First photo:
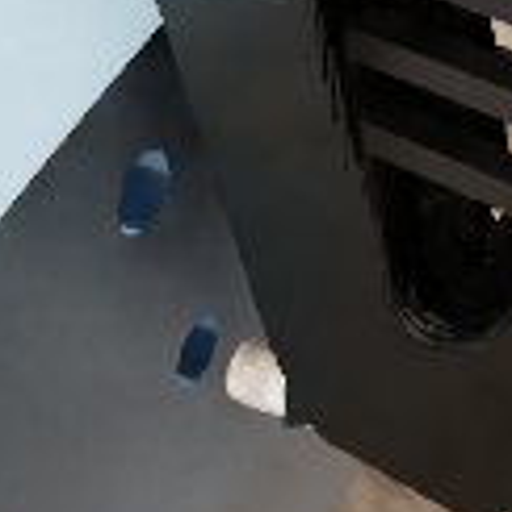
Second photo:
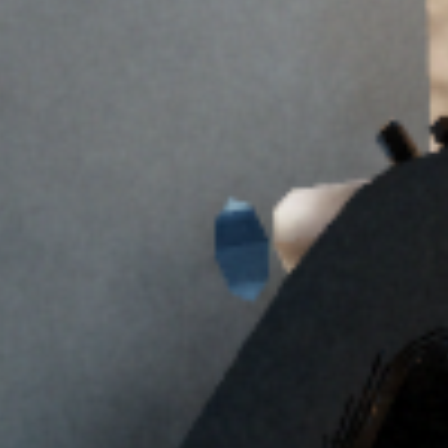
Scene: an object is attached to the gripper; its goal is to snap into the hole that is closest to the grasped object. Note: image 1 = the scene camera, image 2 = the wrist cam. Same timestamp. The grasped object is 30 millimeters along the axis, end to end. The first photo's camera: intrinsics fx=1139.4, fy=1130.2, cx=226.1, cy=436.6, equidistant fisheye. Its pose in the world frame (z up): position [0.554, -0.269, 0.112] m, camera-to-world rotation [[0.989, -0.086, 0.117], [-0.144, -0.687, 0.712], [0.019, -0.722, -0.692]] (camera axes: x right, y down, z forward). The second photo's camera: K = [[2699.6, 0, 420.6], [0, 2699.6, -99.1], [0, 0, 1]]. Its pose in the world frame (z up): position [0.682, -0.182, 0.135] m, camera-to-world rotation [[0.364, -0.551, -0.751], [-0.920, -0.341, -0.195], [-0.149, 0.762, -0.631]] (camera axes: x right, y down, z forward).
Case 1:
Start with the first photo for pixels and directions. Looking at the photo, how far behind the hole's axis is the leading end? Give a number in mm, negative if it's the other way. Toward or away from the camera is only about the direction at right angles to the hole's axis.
0

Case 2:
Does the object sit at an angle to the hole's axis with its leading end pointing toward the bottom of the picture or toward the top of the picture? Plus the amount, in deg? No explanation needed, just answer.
down, 3 degrees

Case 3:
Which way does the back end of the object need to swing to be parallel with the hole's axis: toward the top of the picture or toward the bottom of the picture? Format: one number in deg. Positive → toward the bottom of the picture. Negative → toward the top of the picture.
3
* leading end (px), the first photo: [239, 367]
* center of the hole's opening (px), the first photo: [197, 351]
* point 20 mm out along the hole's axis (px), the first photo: [457, 457]
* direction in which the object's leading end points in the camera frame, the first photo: [-0.86, -0.32, 0.39]
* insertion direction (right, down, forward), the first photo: [-0.85, -0.37, 0.37]
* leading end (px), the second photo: [294, 235]
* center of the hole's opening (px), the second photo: [242, 249]
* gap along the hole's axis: 3 mm
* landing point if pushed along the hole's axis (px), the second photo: [240, 244]
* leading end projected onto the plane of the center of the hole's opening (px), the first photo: [199, 351]

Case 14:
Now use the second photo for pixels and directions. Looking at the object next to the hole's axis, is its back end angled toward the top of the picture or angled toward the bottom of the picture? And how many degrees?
down, 2 degrees
